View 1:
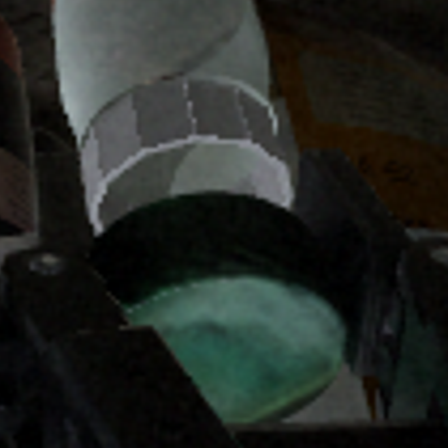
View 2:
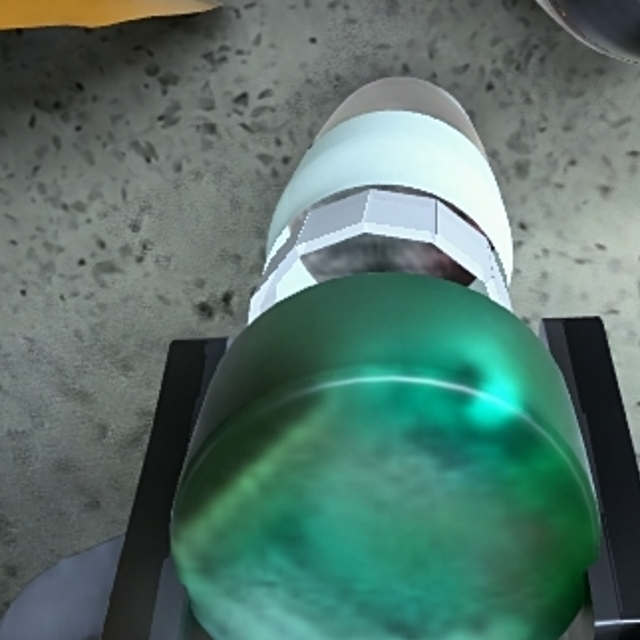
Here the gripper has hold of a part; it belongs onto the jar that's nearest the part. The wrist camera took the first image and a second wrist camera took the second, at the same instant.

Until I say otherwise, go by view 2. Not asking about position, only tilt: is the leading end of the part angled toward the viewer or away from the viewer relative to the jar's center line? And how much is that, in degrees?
6° toward
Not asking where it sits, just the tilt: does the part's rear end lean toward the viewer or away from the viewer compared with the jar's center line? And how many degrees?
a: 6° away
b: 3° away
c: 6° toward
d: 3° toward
a
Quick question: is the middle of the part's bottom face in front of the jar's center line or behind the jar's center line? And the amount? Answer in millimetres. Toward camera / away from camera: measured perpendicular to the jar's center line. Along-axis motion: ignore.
1 mm behind
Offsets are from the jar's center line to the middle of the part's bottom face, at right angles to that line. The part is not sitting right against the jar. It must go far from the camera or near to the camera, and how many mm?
Near to the camera, by 1 mm.
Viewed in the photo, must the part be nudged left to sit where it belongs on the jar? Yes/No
Yes
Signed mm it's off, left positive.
-2 mm
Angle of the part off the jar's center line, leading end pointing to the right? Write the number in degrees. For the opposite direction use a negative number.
-2
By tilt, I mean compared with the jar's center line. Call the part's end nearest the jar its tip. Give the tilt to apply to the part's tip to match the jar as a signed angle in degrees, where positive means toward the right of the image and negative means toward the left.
+2°
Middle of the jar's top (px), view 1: (190,206)
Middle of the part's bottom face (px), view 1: (196,281)
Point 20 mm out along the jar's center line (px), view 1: (211,298)
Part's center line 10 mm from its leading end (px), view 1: (207,329)
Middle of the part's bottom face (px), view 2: (390,435)
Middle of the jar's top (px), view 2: (379,352)
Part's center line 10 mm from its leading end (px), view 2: (388,500)
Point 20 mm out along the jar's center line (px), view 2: (369,440)
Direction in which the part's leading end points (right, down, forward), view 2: [-0.02, -0.36, 0.93]
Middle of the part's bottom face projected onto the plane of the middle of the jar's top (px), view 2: (396,360)
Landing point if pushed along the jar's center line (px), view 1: (179,202)
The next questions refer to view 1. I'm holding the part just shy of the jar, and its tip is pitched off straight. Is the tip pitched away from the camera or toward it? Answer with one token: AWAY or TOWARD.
AWAY
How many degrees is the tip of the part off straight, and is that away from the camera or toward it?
7°, away from the camera
